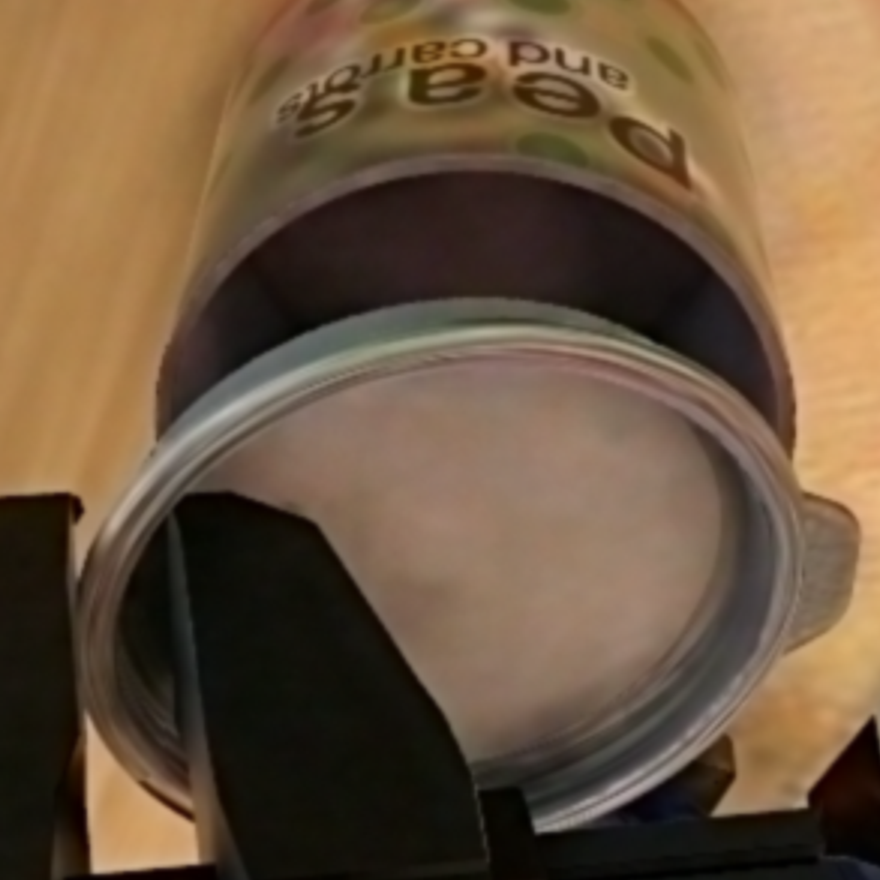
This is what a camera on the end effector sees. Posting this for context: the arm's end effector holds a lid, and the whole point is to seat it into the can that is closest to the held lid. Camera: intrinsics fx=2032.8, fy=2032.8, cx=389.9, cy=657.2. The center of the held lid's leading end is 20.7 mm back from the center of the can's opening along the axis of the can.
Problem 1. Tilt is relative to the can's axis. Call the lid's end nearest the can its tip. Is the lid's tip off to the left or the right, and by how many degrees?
The left, 12°

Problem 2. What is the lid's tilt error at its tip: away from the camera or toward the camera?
The tip is off by 6° toward the camera.

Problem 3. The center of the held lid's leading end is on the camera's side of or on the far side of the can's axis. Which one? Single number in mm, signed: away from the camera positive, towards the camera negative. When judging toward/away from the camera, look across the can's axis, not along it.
-1.8

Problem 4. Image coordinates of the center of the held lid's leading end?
(431, 562)

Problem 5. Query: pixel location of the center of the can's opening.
(472, 448)

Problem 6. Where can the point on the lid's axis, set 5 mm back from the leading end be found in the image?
(441, 600)

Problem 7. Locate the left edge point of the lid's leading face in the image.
(106, 596)

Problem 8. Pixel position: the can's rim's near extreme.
(485, 170)

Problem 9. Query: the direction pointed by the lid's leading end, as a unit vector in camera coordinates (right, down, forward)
[-0.16, -0.72, 0.68]

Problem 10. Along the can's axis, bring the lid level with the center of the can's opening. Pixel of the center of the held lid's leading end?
(438, 431)

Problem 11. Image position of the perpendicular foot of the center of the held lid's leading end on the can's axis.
(468, 579)
